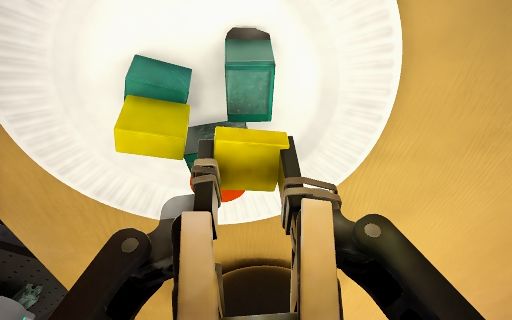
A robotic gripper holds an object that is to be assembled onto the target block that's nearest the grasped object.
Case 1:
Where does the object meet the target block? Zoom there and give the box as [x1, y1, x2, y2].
[150, 30, 360, 240]
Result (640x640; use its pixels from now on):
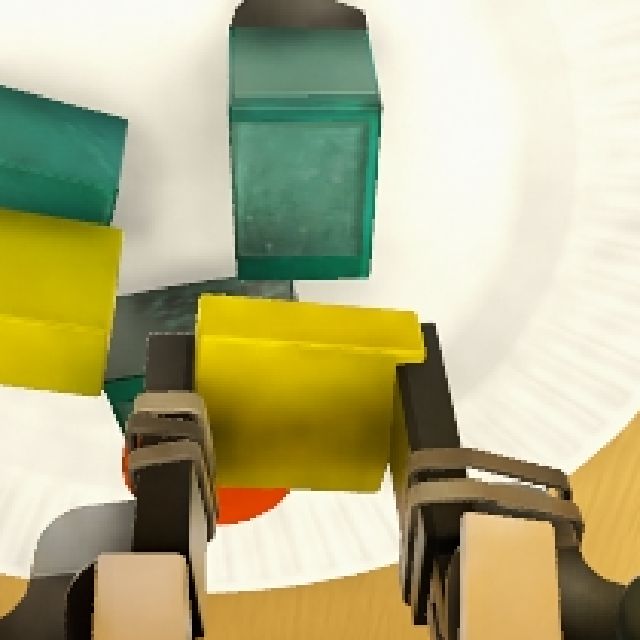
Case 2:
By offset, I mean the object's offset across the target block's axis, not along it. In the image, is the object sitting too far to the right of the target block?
No
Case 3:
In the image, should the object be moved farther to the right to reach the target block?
Yes
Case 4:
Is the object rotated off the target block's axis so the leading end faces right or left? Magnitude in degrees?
Left, 1 degree
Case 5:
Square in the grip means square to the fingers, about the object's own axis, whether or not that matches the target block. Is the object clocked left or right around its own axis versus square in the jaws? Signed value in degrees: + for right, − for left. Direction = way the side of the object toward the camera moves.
+10
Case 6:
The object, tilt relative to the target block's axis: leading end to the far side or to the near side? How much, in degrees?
Near side, 1 degree
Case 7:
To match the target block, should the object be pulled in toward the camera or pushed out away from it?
Pulled in
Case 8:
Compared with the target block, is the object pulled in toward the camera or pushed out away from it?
Pushed out
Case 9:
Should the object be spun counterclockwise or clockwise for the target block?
Counterclockwise
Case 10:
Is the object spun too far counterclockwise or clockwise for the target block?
Clockwise
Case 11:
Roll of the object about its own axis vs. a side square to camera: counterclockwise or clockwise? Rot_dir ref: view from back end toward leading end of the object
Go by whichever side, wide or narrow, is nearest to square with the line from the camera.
Clockwise
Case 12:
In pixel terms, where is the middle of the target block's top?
(304, 201)
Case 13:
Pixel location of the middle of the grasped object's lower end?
(294, 377)
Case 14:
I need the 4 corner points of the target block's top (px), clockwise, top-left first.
(226, 105), (384, 103), (371, 282), (236, 285)
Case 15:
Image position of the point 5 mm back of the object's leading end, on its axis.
(296, 401)
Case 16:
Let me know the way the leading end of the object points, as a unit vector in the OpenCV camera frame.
[-0.08, -0.72, 0.69]
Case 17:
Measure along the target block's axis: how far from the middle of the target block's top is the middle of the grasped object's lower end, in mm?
31.5 mm
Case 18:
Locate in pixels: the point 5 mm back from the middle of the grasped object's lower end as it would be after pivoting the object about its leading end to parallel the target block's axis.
(295, 401)
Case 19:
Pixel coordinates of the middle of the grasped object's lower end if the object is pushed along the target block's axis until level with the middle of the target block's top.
(286, 250)
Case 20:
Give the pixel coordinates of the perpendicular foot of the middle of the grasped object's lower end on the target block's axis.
(315, 327)
